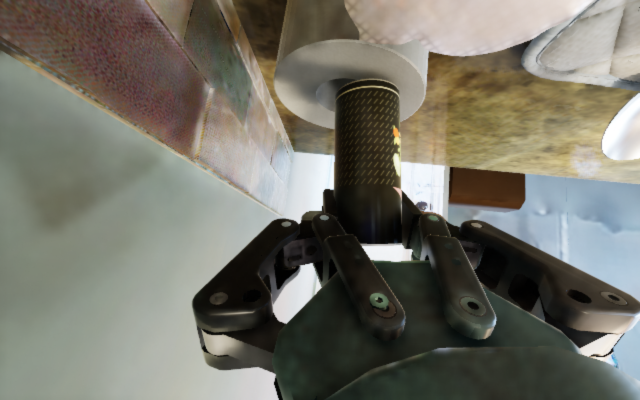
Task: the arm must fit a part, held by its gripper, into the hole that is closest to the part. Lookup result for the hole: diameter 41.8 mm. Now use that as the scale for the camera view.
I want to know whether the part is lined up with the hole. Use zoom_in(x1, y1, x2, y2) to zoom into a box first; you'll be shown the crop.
zoom_in(220, 0, 490, 270)
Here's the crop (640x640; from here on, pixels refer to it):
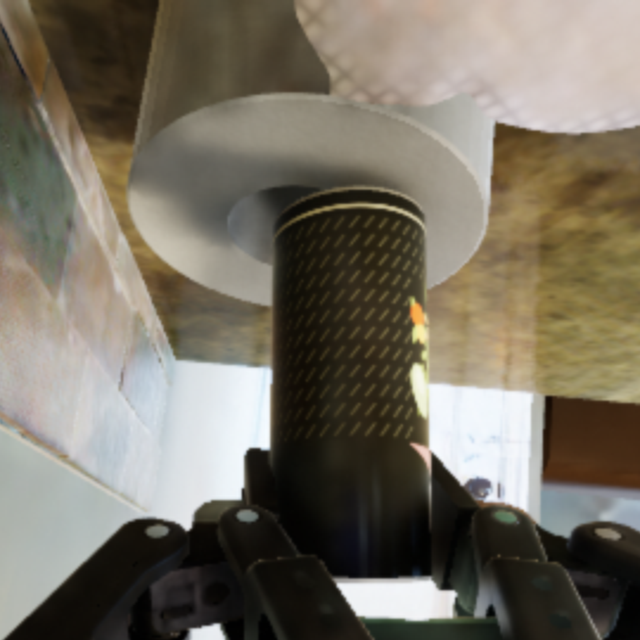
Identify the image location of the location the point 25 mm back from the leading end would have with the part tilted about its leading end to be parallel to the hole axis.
(337, 316)
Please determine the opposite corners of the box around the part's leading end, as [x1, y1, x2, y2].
[272, 184, 425, 262]
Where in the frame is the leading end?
(347, 228)
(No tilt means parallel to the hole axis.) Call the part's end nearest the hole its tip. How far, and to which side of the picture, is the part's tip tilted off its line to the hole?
7° to the left
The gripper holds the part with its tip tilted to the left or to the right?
The tip is tilted to the left.
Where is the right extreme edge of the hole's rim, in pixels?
(375, 239)
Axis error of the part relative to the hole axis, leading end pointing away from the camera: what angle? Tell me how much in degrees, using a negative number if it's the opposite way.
-4
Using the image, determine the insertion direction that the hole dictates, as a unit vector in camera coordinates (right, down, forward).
[0.13, -0.98, 0.17]
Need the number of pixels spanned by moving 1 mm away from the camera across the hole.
2.0
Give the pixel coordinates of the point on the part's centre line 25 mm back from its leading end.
(348, 319)
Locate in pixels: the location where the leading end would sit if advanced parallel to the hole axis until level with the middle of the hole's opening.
(348, 218)
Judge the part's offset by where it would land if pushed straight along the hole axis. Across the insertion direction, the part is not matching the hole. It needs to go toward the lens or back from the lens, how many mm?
Back from the lens, 8.9 mm.
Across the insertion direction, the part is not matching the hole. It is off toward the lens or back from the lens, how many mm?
Toward the lens, 8.9 mm.
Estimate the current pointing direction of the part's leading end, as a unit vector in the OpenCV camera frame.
[0.01, -0.99, 0.11]
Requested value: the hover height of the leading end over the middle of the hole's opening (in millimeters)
2.9 mm
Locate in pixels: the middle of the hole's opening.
(300, 233)
